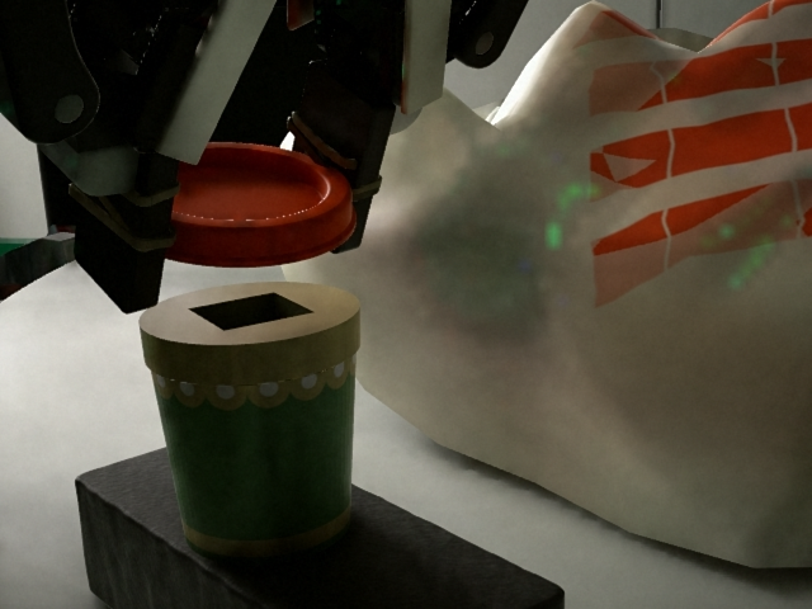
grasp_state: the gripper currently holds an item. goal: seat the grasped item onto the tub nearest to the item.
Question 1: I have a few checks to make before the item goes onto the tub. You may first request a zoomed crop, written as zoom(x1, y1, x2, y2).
zoom(50, 30, 500, 480)
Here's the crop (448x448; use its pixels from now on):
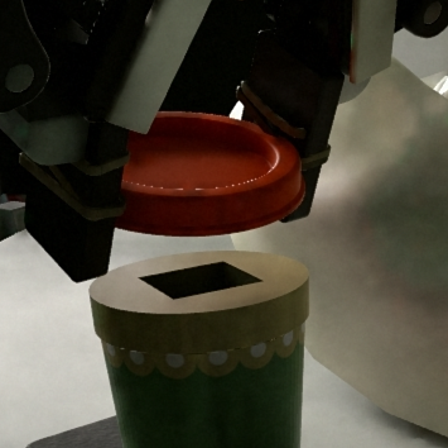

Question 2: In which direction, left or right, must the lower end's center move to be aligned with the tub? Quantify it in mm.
right, 1.9 mm

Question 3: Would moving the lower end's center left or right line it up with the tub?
right

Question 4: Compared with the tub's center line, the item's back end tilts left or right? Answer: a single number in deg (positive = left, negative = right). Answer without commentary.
-6

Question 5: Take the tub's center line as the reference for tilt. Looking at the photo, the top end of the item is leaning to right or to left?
right

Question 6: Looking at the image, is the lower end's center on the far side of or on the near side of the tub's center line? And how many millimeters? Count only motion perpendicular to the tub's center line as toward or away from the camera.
far side, 3.8 mm

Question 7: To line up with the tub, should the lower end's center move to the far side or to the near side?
near side

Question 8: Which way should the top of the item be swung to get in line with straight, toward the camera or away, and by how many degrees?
Away from the camera, 11°

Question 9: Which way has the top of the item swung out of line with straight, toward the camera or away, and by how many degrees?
Toward the camera, 11°

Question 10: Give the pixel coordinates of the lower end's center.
(182,184)

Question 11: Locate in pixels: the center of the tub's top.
(199,278)

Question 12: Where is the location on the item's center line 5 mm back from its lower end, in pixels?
(182,162)

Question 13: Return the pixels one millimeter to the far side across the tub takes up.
1.3

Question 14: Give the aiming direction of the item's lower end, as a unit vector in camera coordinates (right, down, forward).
[-0.08, 0.89, 0.45]

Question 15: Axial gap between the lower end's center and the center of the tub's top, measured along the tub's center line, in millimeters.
19.7 mm

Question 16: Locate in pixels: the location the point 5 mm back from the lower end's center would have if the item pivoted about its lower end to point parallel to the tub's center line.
(179,161)
